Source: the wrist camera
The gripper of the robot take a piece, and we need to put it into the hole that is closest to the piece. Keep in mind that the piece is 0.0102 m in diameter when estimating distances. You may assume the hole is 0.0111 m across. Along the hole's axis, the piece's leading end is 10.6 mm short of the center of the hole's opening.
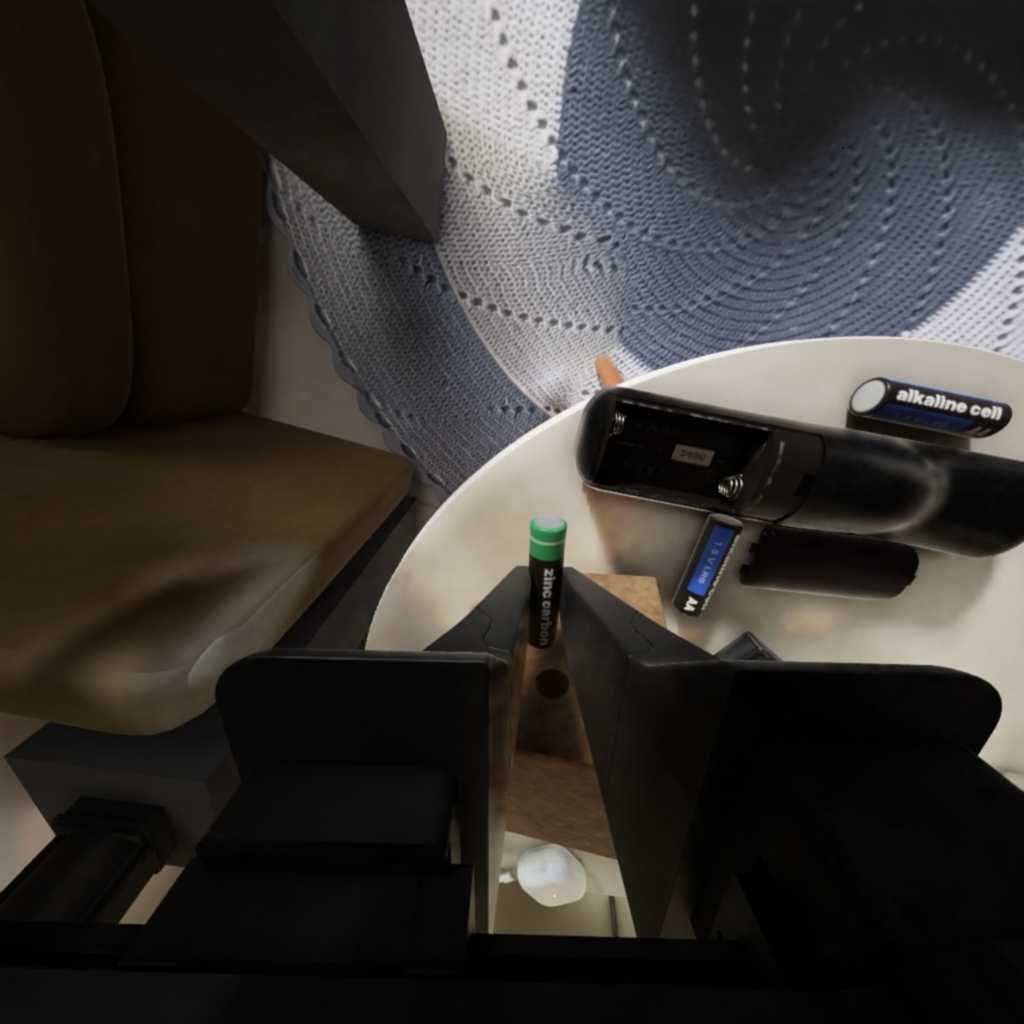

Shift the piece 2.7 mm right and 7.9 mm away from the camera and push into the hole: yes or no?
No. That move goes the wrong way. Tilt the piece's tail end 6° left, pivoting on its leading end. Shift the piece 2.7 mm right and 7.9 mm towards the camera. Then push it straight in.
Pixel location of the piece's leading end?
(540, 640)
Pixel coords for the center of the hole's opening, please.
(552, 683)
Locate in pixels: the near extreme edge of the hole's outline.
(553, 698)
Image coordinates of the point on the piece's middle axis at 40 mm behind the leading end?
(547, 535)
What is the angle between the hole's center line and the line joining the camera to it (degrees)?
40°
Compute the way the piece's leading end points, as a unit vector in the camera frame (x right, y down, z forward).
[-0.02, 0.91, 0.42]
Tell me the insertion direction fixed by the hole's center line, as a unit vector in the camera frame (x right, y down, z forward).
[0.09, 0.91, 0.40]
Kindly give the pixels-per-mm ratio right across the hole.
3.1
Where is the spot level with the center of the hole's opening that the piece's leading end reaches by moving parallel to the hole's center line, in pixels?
(542, 663)
